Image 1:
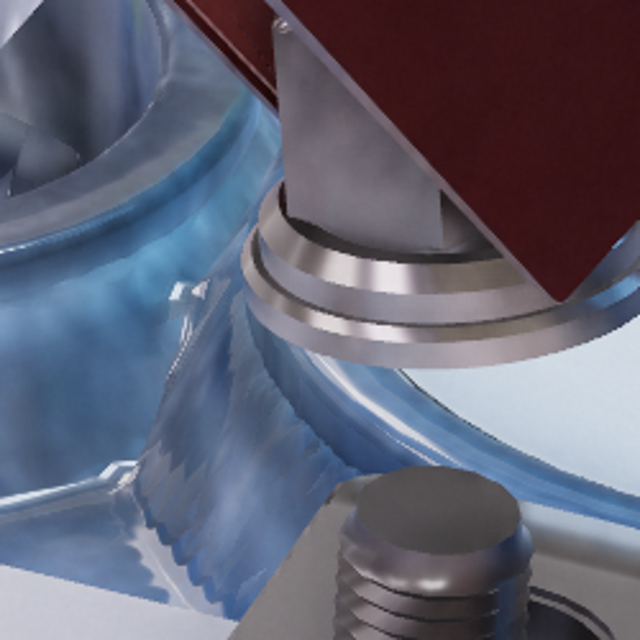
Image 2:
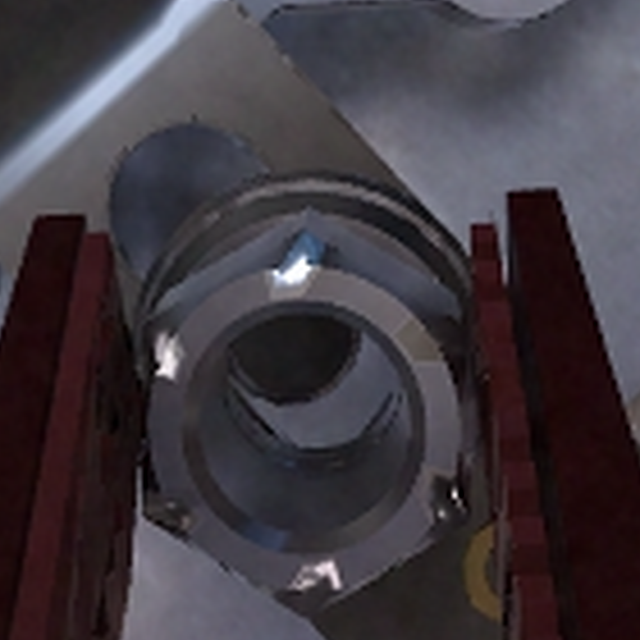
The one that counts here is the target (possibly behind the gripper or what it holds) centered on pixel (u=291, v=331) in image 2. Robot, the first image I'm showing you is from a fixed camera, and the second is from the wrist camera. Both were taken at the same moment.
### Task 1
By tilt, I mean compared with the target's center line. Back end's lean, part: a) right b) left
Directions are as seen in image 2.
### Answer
b
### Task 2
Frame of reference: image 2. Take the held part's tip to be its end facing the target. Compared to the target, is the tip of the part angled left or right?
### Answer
Right.
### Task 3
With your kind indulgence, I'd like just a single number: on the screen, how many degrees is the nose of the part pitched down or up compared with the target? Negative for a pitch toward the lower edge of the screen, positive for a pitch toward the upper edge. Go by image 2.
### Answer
+4°
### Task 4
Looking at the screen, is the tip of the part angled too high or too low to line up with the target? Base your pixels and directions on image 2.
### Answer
Too high
